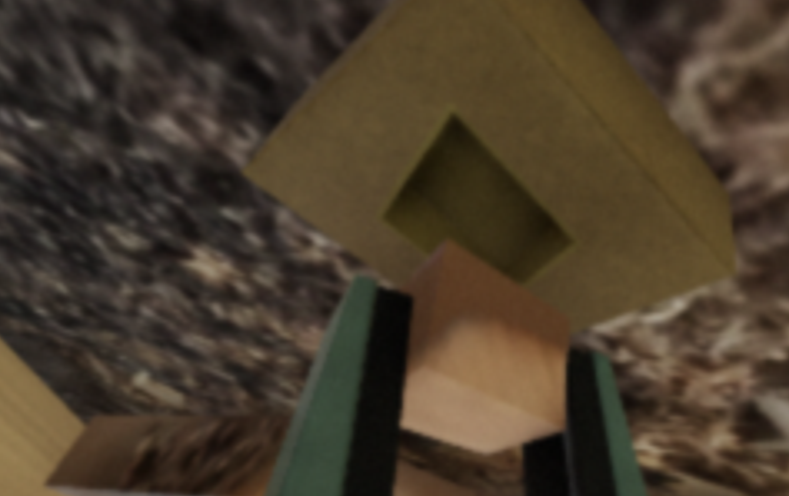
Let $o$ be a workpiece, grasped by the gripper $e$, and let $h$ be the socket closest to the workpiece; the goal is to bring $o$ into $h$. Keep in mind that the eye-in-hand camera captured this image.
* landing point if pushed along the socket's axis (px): (491, 258)
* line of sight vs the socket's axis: 47°
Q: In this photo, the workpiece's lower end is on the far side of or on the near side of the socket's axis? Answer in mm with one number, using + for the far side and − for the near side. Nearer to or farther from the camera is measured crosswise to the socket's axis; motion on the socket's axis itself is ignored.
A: 10.1
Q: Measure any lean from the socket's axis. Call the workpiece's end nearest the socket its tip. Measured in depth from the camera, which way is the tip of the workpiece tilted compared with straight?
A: Toward the camera
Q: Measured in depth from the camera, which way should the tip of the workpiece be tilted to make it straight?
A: Away from the camera
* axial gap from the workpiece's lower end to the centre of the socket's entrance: 16.0 mm
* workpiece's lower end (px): (477, 309)
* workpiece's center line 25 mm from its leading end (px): (461, 415)
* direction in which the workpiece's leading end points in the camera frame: [0.09, -0.84, 0.53]
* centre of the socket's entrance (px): (477, 225)
